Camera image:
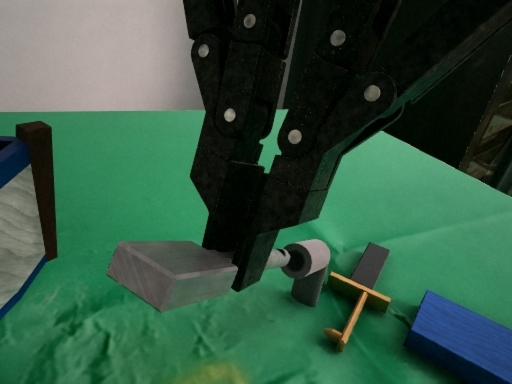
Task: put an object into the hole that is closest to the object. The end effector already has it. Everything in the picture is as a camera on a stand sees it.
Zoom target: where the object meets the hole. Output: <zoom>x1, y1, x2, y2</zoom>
<zoom>240, 200, 340, 300</zoom>
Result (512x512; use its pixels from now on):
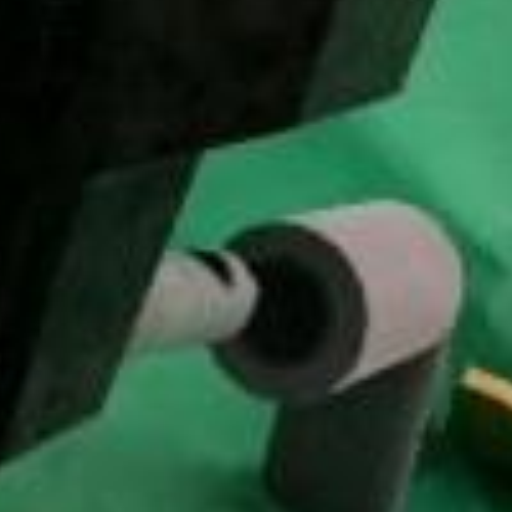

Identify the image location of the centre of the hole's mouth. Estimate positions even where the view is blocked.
(281, 312)

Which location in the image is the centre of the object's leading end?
(241, 290)

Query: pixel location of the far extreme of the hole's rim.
(238, 324)

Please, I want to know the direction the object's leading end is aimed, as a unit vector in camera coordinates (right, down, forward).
[0.42, 0.11, 0.90]

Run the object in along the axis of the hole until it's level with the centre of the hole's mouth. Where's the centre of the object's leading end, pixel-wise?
(297, 274)

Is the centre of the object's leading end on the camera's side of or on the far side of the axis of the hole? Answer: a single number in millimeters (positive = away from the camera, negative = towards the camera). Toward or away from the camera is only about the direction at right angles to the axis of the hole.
-2.8

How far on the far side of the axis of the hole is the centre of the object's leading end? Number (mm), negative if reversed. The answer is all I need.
-2.8

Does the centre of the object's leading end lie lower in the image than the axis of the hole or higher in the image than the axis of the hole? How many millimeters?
3.0 mm higher

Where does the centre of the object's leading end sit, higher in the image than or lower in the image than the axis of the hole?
Higher

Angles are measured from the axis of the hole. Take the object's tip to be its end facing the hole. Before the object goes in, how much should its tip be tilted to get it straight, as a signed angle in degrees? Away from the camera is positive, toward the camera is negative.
-2.3°
